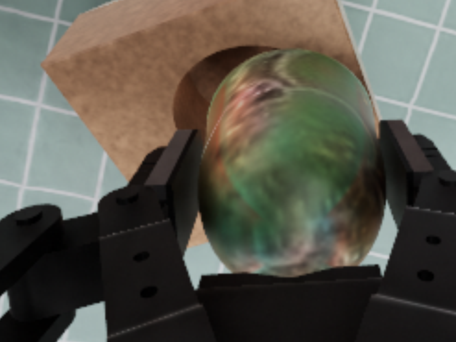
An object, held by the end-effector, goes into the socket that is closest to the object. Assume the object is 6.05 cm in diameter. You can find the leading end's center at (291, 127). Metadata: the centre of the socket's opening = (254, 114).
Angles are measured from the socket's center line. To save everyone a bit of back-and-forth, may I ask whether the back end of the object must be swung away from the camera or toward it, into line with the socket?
Away
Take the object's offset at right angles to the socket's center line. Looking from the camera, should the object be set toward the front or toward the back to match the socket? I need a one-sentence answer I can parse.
It should be set toward the back.
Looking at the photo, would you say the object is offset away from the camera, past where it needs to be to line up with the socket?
No
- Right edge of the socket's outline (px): (335, 115)
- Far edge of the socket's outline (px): (255, 174)
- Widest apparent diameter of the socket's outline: 162 px
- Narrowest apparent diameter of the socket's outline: 128 px
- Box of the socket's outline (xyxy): [172, 45, 334, 173]
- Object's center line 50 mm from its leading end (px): (292, 209)
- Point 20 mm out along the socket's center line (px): (252, 151)
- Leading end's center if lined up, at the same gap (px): (253, 130)
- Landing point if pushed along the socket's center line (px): (290, 111)
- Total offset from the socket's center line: 13.6 mm
